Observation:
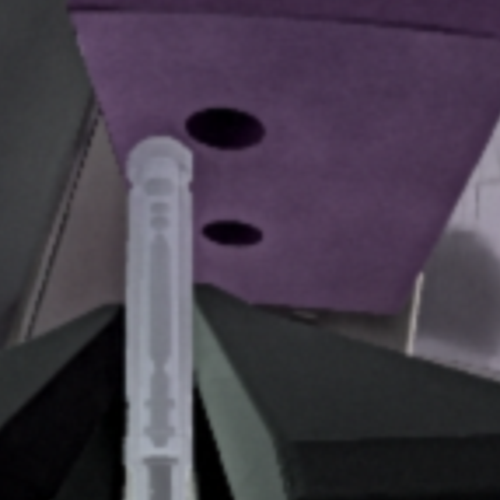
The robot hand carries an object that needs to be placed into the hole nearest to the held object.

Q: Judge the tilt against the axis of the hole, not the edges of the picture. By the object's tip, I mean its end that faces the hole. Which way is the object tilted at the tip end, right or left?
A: Left
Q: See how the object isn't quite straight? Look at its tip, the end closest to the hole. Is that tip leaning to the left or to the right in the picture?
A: Left
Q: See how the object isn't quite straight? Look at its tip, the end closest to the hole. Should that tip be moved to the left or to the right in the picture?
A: Right
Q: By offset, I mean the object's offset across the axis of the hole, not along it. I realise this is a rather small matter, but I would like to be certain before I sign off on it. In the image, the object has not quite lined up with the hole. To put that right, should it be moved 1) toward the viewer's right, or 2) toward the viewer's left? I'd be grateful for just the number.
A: 1
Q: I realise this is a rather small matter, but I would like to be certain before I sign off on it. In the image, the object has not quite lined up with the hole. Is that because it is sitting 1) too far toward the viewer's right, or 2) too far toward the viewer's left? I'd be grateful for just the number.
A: 2
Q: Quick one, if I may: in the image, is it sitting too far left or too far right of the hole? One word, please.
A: left
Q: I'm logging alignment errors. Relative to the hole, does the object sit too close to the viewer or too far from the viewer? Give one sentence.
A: It sits too far from the viewer.
